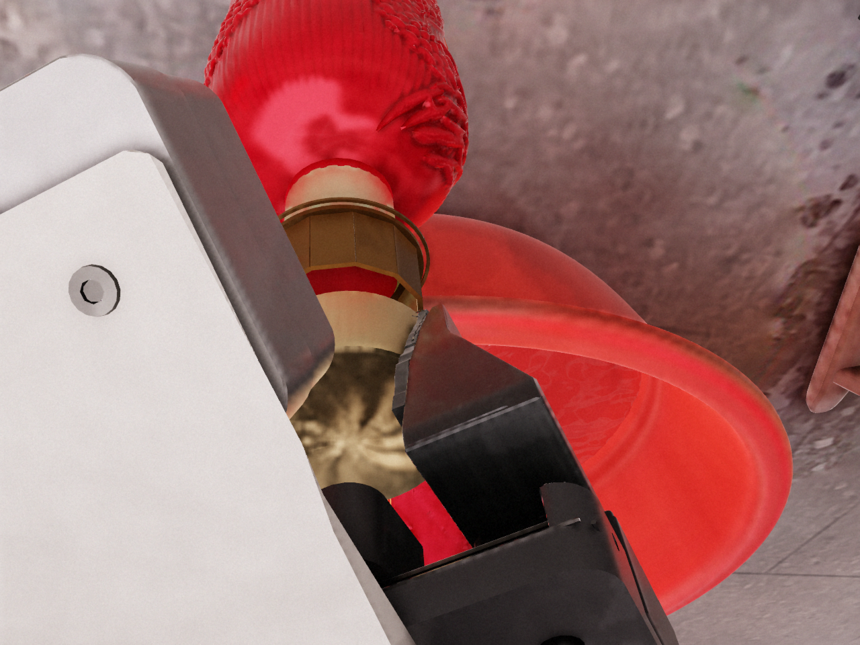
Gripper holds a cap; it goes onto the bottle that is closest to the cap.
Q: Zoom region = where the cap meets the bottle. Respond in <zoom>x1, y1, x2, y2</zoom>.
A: <zoom>150, 200, 500, 550</zoom>
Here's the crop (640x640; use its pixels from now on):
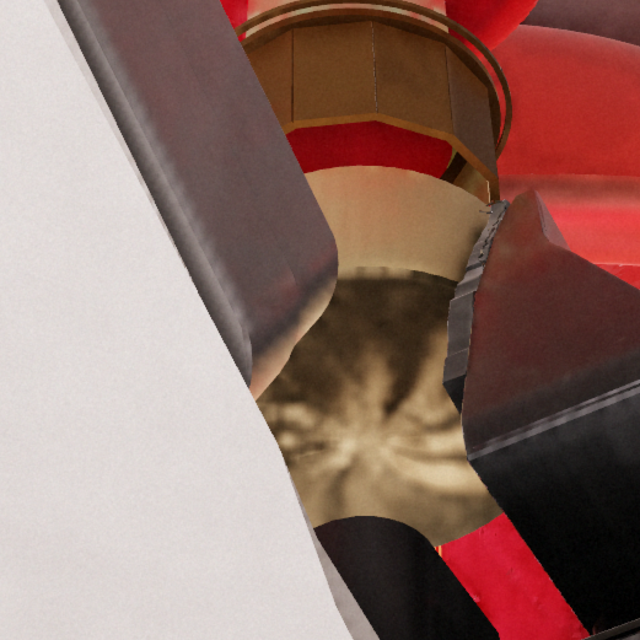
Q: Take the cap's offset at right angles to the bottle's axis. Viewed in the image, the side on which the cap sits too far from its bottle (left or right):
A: Right
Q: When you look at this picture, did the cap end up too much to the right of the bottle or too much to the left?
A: right
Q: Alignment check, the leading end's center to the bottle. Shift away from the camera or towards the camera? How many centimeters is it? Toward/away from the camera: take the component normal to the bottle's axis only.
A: Towards, 0.2 cm
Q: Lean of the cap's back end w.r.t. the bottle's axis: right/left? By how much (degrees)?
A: 0°
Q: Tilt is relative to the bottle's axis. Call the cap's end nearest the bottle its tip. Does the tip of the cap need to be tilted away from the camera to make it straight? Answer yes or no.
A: no
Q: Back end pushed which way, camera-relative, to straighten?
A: Away from the camera.
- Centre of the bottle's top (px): (355, 220)
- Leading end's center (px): (363, 312)
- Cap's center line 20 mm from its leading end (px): (365, 413)
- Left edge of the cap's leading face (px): (182, 318)
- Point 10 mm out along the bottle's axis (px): (356, 276)
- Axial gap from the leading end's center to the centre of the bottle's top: 1.4 cm
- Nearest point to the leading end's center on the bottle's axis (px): (357, 301)
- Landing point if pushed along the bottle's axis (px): (360, 231)
